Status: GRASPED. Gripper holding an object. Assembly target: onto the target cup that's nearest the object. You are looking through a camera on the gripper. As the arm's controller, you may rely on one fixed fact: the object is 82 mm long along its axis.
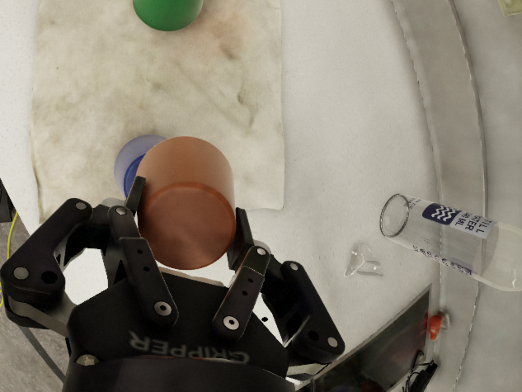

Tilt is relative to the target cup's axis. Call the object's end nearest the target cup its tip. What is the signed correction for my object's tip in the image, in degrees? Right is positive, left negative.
-9°
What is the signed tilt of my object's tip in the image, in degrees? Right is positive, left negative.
9°
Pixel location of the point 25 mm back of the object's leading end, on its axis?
(185, 195)
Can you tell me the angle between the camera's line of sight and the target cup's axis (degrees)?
12°
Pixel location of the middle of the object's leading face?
(184, 184)
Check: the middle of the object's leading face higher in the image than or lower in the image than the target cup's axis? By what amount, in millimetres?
Higher, 1 mm
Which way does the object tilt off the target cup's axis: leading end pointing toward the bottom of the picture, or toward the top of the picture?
Up
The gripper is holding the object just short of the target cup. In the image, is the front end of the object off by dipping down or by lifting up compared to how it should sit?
up
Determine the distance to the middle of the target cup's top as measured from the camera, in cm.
24.7 cm
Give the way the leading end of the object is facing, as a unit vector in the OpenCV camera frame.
[-0.09, -0.26, 0.96]
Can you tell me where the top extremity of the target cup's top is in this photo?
(155, 152)
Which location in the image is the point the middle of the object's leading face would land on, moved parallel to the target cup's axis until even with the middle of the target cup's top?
(182, 182)
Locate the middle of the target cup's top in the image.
(156, 185)
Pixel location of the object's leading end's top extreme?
(184, 135)
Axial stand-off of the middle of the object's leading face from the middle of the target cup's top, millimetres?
Hard to tell from nearly end-on: about 1 to 26 mm. A look from the side would help.
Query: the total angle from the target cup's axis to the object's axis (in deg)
11°
